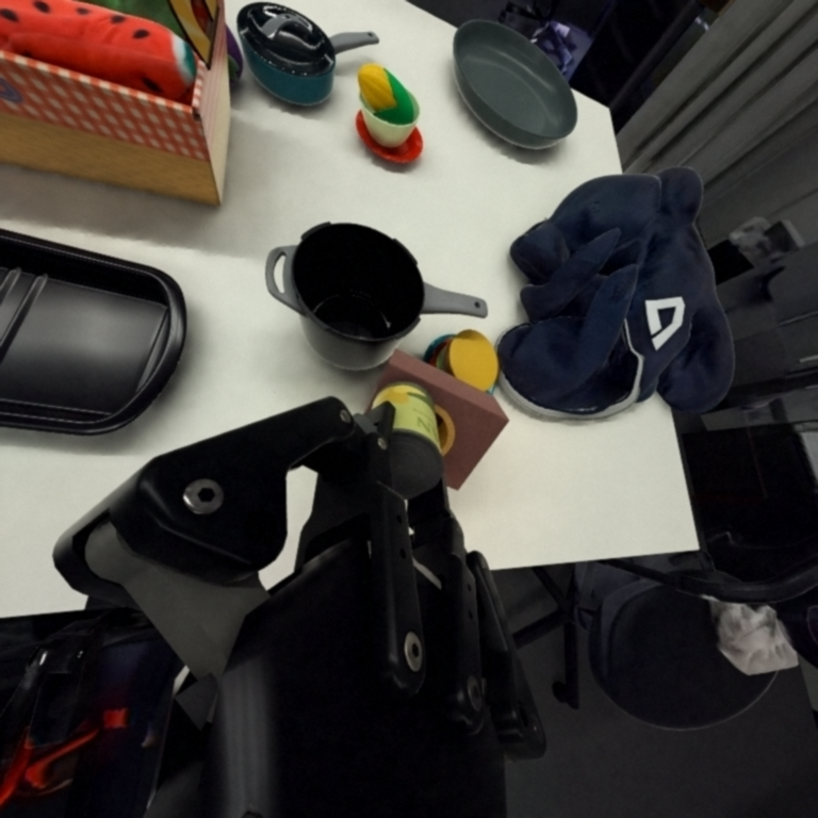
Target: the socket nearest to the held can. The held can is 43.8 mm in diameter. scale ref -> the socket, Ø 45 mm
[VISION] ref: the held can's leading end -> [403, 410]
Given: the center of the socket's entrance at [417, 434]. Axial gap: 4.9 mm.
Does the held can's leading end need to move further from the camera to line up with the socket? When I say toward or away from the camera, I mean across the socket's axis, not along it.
yes
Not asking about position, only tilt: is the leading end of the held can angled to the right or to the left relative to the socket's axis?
left
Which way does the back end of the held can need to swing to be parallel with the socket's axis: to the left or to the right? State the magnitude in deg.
left, 2.1°
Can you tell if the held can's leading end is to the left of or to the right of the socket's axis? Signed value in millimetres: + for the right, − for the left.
-11.9
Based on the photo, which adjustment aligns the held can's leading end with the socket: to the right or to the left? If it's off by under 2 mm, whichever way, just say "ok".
right
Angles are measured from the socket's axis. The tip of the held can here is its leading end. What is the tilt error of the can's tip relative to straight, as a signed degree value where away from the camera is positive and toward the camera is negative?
-2.8°
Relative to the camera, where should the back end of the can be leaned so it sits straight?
Toward the camera
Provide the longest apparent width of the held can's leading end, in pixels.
63 px
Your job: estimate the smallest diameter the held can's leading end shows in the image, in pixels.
55 px
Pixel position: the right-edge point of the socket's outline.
[447, 437]
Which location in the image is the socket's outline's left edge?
[387, 431]
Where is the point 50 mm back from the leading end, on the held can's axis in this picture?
[400, 454]
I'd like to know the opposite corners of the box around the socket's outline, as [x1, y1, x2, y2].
[388, 407, 448, 459]
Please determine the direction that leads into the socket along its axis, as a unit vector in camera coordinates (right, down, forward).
[0.05, -0.42, 0.91]
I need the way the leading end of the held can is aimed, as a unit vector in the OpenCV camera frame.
[0.02, -0.46, 0.89]
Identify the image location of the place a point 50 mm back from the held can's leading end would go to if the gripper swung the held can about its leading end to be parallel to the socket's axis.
[397, 450]
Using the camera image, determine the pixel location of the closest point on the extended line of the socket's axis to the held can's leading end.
[417, 437]
